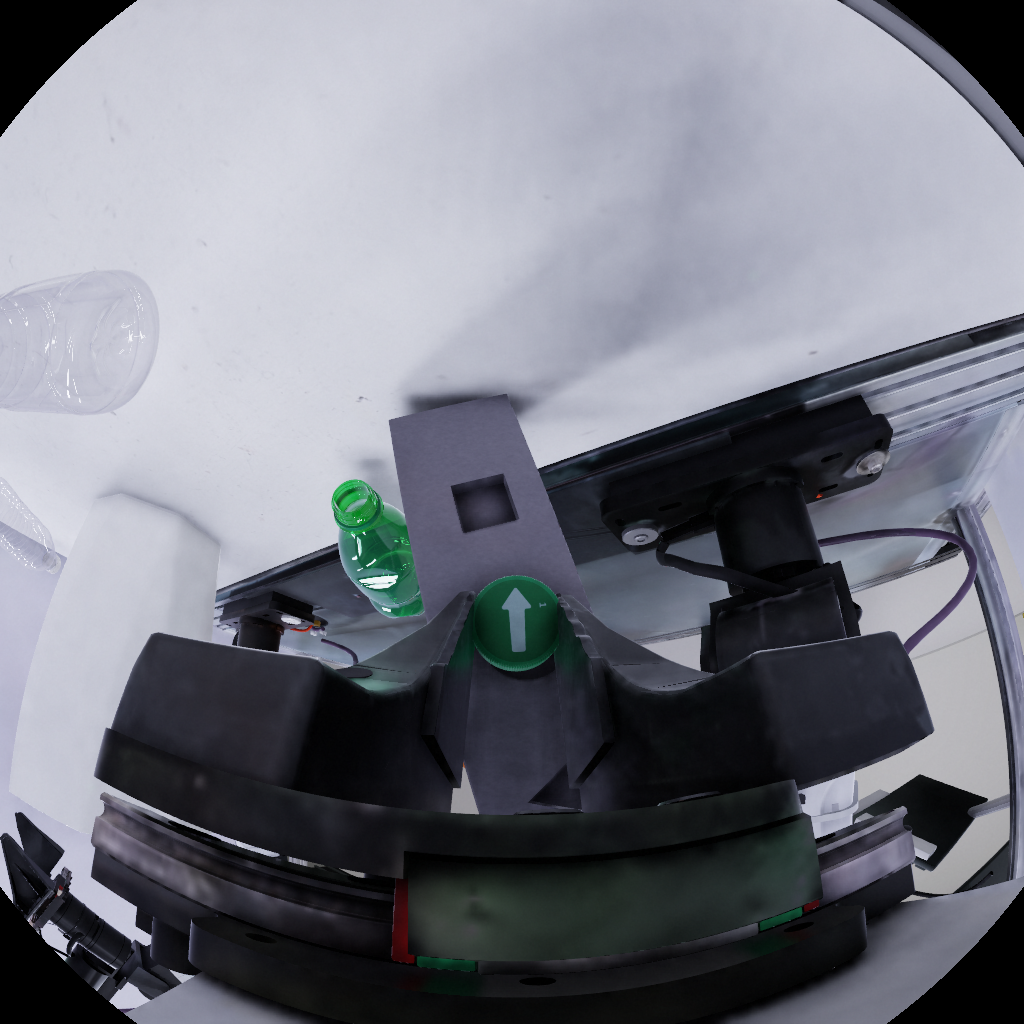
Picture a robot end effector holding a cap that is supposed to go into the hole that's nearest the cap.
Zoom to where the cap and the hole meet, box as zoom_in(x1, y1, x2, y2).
zoom_in(390, 530, 610, 750)
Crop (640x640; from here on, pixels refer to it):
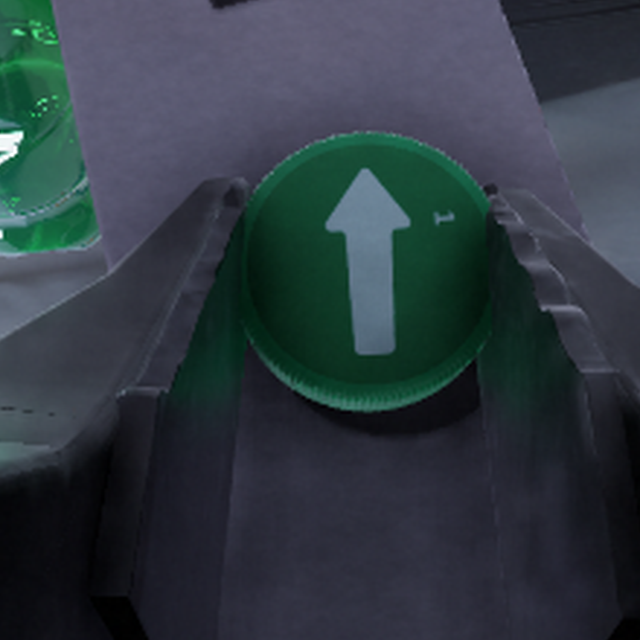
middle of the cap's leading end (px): (366, 281)
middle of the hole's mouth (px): (393, 305)
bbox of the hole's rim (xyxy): [259, 179, 526, 436]
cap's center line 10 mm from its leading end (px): (369, 266)
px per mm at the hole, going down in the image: 7.6
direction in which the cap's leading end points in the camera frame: [-0.02, 0.41, 0.91]
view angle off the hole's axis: 14°
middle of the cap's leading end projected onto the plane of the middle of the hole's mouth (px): (363, 314)
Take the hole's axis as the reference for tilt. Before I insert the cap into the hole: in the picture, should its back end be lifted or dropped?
Lifted
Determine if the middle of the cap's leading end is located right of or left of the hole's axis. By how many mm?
left, 3.8 mm
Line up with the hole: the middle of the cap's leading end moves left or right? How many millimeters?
right, 3.8 mm
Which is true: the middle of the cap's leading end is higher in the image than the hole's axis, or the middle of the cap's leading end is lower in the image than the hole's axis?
lower
